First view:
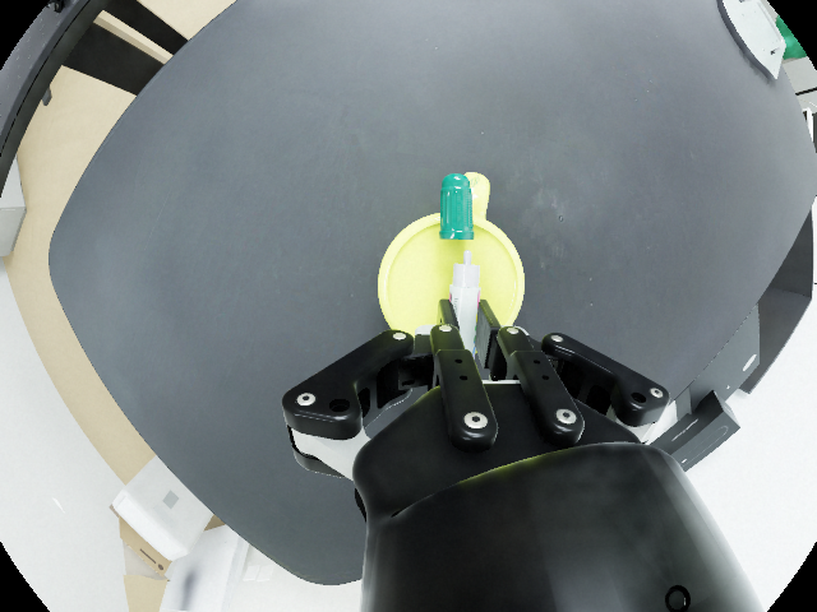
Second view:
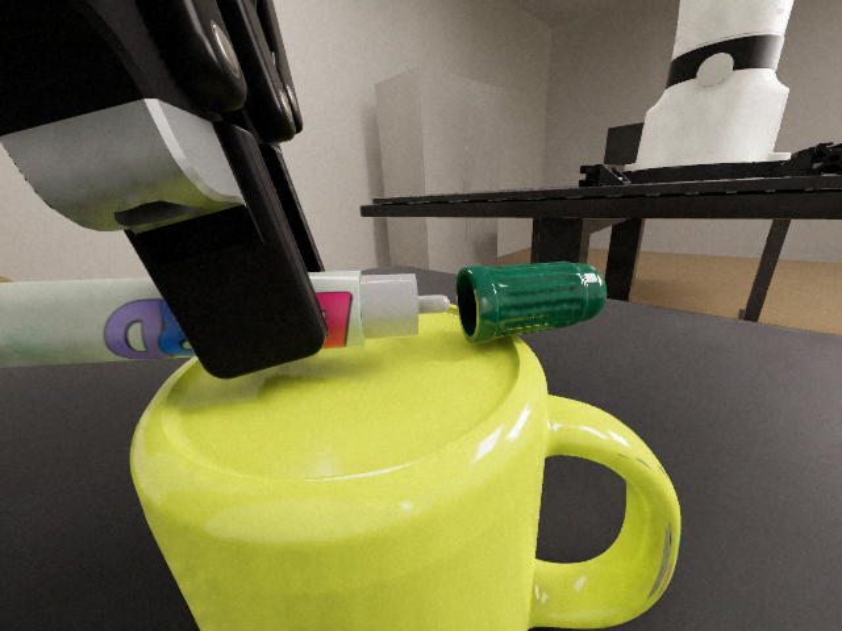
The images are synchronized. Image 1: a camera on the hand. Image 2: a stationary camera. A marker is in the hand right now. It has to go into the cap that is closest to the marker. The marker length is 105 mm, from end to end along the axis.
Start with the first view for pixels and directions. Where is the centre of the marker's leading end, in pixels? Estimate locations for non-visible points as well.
(467, 250)
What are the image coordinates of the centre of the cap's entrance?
(456, 239)
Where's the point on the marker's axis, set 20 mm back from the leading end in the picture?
(465, 288)
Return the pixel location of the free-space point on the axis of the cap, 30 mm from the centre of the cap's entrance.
(456, 296)
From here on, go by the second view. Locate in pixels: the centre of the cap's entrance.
(466, 305)
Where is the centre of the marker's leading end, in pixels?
(450, 303)
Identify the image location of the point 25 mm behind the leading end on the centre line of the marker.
(333, 309)
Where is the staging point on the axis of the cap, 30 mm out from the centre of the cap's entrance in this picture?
(338, 319)
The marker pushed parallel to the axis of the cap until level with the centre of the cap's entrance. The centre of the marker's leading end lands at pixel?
(473, 301)
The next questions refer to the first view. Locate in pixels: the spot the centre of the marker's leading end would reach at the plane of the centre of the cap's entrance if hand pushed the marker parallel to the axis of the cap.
(467, 239)
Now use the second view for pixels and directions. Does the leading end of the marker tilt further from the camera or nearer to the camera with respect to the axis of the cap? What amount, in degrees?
2° nearer
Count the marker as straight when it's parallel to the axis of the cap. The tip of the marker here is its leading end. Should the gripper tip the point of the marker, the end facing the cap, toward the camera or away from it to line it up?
Away from it
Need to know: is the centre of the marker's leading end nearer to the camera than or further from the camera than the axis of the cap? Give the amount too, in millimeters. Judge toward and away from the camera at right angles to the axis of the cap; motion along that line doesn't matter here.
6 mm nearer
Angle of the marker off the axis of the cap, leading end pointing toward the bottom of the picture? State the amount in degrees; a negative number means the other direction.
4
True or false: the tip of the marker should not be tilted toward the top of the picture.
False
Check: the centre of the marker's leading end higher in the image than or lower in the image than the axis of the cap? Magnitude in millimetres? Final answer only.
1 mm higher
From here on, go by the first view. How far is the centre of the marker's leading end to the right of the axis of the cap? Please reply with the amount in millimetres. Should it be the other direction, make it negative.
6
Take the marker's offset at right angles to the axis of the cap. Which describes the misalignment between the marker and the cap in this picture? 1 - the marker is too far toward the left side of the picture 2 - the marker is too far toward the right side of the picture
2
